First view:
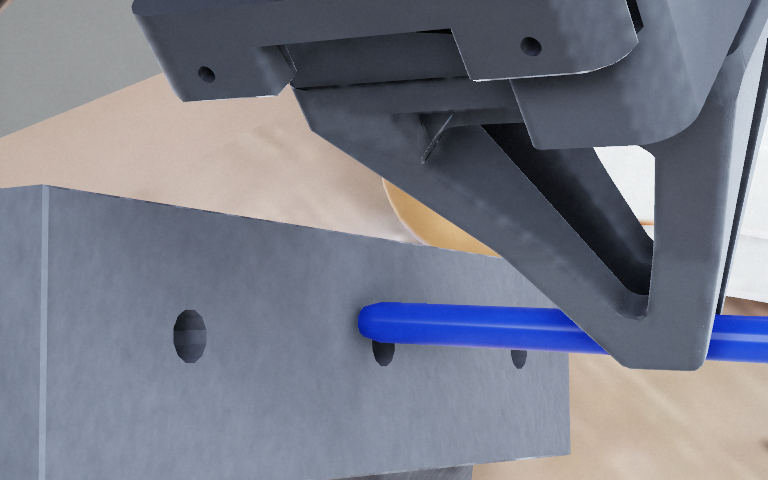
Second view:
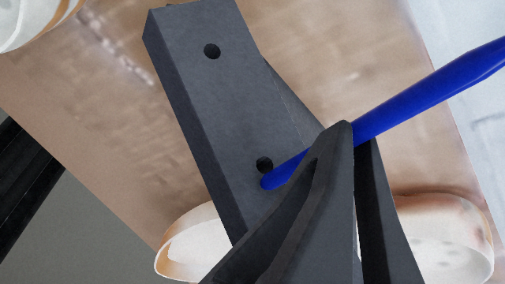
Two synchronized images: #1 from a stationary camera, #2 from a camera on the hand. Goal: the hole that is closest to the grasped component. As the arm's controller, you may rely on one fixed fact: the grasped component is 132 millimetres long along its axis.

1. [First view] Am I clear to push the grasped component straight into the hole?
Not yet. Swing the grasped component's rear end 4° up in the image, pivoting on its leading end. Move the grasped component 4.5 mm down in the image and 8.0 mm away from the camera. Then guide it straight in.
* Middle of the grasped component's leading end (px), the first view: [366, 321]
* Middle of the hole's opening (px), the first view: [383, 344]
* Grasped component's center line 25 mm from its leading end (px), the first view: [481, 326]
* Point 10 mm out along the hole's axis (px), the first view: [428, 343]
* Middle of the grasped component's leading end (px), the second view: [265, 183]
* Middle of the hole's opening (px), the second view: [264, 165]
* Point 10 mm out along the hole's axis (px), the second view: [273, 159]
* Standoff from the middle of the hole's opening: 1.0 mm
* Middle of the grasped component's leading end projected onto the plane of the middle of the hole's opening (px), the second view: [264, 184]
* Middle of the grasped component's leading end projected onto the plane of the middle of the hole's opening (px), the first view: [361, 321]
